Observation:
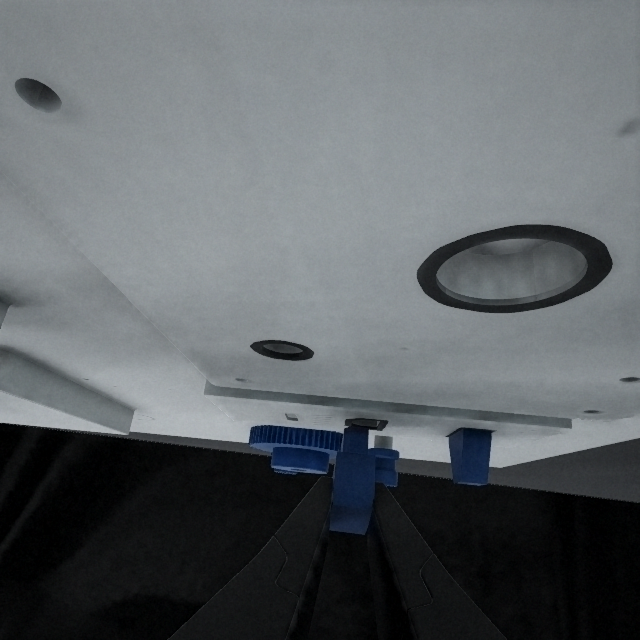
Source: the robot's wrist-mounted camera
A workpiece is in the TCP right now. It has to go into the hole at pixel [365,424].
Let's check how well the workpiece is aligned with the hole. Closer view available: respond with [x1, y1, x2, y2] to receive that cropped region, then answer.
[280, 370, 450, 540]
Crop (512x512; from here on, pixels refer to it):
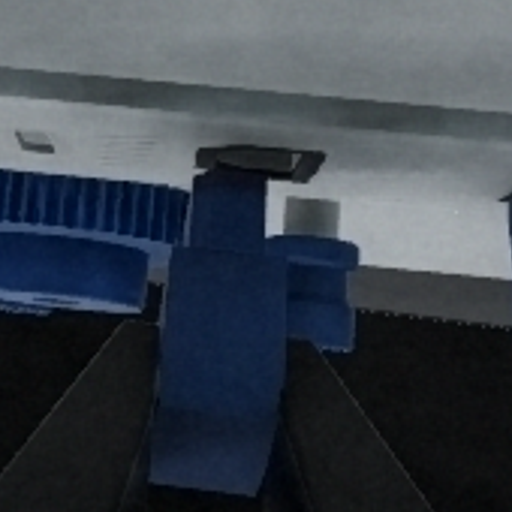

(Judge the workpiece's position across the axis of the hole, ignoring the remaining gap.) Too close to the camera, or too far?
Too close.

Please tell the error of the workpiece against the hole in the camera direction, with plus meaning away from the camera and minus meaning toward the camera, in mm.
-10.5 mm

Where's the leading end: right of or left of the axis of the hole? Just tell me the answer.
Left

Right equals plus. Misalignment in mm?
-3.7 mm

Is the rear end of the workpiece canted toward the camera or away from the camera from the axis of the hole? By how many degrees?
Toward, 21°

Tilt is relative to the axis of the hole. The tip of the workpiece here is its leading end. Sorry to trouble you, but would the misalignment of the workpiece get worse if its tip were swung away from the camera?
Yes

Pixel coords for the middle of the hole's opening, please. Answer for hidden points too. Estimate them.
[257, 163]

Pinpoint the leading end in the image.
[222, 208]

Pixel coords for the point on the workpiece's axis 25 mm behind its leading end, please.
[210, 433]

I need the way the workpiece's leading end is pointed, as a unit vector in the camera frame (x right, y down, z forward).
[0.10, -0.72, 0.68]

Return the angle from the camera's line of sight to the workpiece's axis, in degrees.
61°

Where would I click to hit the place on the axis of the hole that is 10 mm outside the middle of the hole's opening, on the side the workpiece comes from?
[252, 248]

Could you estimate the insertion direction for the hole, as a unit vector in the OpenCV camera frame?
[0.10, -0.92, 0.37]

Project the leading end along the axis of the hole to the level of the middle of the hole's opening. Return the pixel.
[227, 145]

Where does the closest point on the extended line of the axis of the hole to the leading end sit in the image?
[253, 223]
